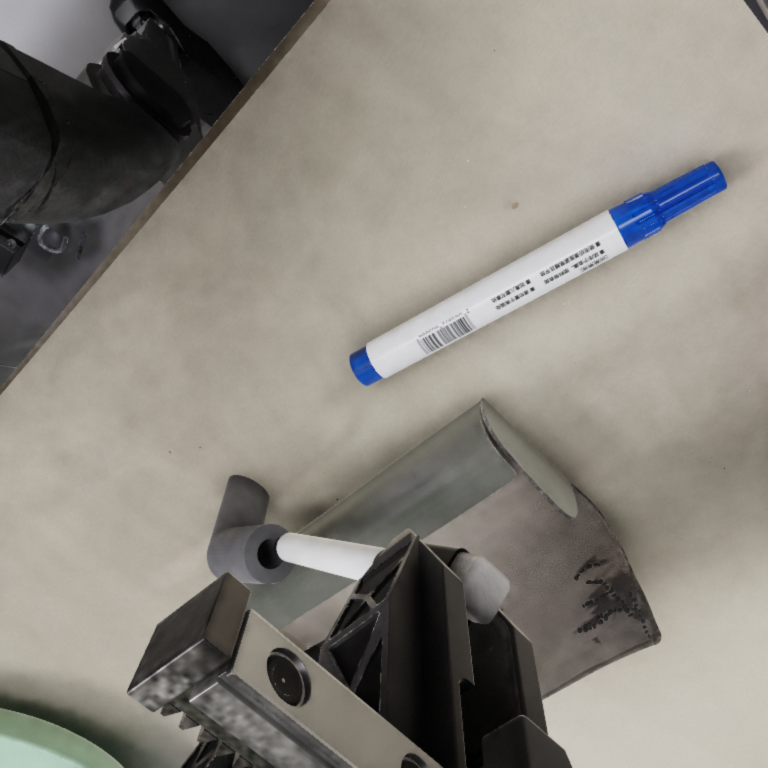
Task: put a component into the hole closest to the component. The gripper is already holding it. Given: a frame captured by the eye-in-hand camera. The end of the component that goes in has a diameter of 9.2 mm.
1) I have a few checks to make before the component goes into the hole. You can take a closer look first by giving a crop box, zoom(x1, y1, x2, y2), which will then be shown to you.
zoom(240, 470, 370, 600)
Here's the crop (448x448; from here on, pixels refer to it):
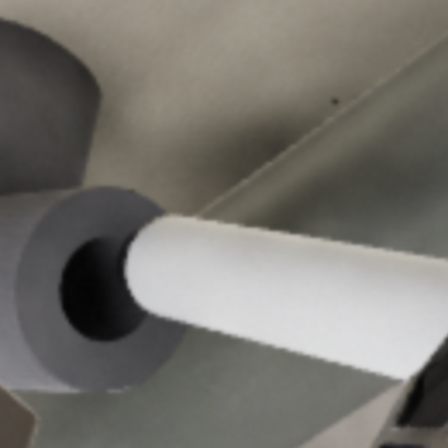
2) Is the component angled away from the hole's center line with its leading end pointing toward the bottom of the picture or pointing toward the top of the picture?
Up
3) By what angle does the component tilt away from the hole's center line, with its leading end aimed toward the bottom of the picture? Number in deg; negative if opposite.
-5
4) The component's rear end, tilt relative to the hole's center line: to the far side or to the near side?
Near side
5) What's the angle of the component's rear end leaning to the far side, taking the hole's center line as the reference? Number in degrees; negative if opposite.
-6
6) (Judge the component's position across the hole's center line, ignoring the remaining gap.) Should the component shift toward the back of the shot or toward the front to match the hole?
Toward the front
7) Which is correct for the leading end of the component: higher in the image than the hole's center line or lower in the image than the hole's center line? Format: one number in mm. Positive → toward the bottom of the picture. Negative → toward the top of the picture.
-2.4
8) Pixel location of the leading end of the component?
[151, 261]
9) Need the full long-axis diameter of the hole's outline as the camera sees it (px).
106 px
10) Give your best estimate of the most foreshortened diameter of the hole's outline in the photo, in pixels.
93 px
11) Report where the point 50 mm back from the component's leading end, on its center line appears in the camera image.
[380, 310]
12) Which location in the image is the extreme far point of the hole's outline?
[153, 286]
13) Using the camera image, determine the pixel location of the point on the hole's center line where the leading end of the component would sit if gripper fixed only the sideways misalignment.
[119, 288]
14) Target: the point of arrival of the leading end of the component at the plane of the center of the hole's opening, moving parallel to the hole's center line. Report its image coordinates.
[138, 262]
